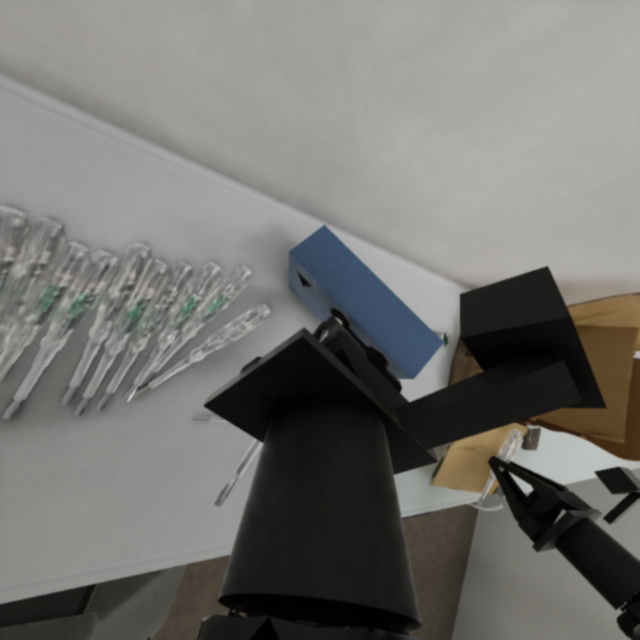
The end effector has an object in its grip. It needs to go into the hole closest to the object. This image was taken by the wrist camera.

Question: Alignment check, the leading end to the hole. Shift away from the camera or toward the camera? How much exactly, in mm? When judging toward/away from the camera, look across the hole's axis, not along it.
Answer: Unclear from this view: somewhere between 4.0 mm toward and 7.0 mm away. A closer look or another angle would help.
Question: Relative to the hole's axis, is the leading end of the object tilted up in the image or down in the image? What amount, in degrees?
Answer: 11.9° up
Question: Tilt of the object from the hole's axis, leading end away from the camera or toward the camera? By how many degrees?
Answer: 10.1° away
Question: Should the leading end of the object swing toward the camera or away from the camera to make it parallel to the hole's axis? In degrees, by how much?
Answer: 10.1° toward
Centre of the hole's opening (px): (340, 318)
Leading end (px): (336, 321)
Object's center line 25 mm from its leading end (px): (321, 343)
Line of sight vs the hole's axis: 70.0°
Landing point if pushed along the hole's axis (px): (340, 317)
